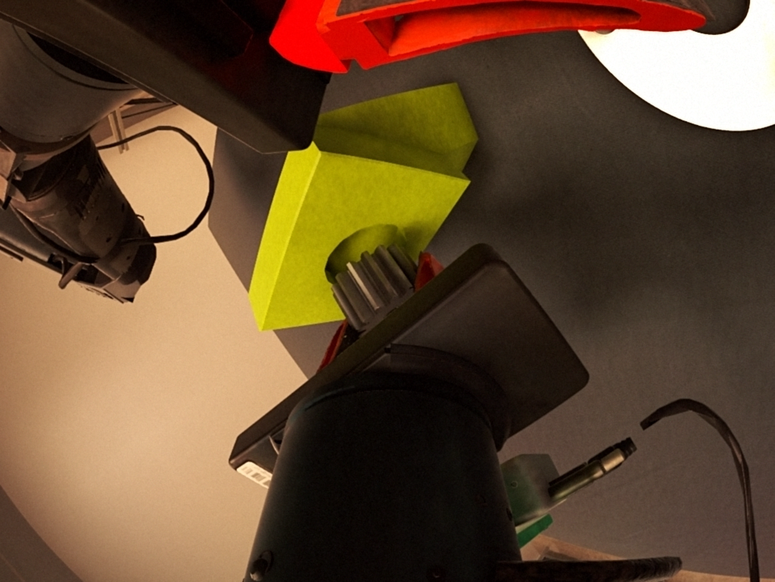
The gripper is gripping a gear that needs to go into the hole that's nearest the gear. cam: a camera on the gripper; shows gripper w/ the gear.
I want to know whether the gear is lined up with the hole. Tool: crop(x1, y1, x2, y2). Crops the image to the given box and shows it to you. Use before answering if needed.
crop(260, 210, 410, 360)
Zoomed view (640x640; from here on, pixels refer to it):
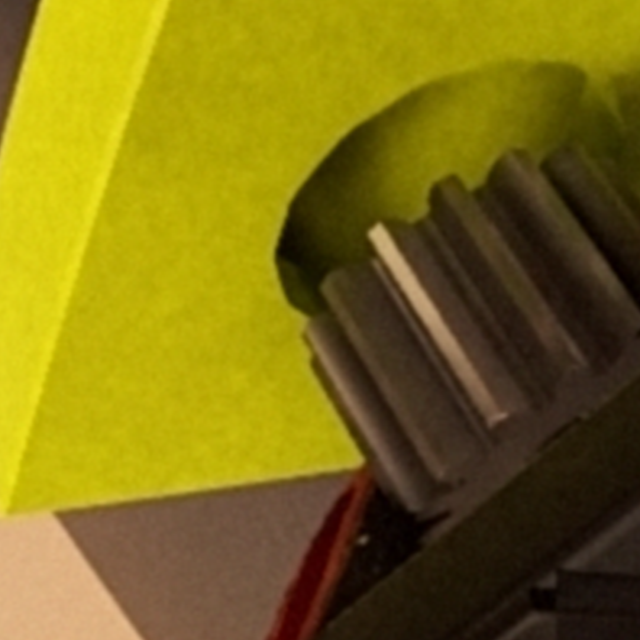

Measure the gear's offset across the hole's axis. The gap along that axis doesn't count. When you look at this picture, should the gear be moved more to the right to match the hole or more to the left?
right

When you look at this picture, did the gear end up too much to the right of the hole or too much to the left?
left

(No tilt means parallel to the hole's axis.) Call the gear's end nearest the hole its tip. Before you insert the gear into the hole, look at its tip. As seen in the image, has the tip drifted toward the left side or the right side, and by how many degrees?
The left side, 3 degrees

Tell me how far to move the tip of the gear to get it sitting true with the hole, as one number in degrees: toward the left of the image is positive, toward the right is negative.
-3°

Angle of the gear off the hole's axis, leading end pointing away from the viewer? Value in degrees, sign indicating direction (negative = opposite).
-7

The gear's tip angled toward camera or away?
toward
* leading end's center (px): (463, 266)
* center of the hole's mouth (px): (456, 206)
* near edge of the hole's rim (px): (394, 99)
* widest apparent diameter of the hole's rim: 384 px
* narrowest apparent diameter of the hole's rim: 220 px
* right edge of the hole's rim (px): (622, 108)
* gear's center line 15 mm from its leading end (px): (529, 367)
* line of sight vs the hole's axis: 55°
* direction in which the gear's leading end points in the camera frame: [-0.52, -0.77, 0.37]
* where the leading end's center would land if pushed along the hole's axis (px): (433, 215)
